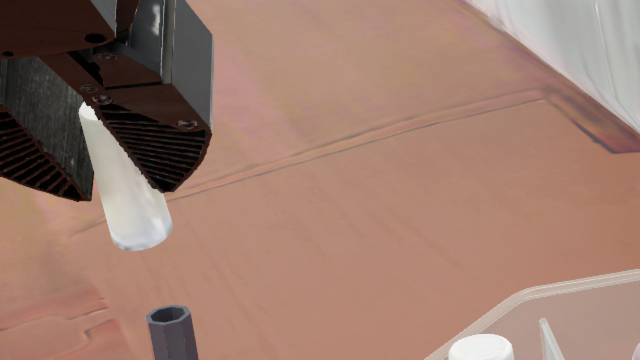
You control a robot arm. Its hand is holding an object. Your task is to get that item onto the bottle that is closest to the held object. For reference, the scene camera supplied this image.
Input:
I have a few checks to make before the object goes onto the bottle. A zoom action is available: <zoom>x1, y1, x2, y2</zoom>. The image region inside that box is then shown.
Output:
<zoom>0, 20, 330, 350</zoom>
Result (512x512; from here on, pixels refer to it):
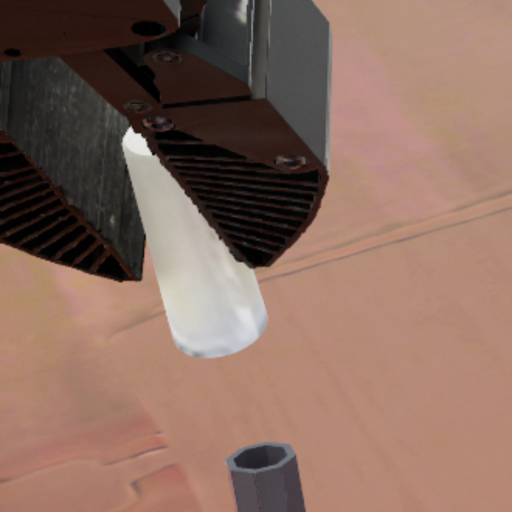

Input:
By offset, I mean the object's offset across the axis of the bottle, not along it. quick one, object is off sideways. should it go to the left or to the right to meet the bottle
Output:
to the right

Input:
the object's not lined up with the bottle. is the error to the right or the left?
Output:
to the left

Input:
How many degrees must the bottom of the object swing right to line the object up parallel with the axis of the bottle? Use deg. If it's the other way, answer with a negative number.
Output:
-5

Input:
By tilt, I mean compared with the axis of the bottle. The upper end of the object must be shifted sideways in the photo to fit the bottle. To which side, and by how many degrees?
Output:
Right, 5°

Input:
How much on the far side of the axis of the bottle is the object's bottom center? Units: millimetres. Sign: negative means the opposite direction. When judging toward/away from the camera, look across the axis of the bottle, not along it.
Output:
3.5

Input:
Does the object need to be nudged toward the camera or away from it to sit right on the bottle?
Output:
Toward it

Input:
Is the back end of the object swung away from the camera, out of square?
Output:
No

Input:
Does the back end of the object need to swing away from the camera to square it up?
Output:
Yes

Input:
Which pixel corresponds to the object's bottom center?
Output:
(220, 327)

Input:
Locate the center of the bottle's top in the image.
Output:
(260, 457)

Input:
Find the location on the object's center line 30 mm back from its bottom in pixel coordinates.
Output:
(181, 194)

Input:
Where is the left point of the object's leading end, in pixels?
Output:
(173, 339)

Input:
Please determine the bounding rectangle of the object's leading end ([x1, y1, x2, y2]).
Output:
[173, 297, 267, 357]

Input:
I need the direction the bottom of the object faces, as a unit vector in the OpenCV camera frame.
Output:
[0.19, 0.79, 0.58]

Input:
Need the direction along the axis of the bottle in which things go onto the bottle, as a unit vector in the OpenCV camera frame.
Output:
[0.14, 0.92, 0.37]

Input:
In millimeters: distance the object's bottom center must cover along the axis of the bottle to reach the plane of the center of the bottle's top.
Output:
24.9 mm

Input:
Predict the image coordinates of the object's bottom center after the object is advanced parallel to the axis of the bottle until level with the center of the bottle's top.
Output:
(242, 452)

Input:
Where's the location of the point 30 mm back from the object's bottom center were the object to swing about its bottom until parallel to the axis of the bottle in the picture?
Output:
(192, 172)
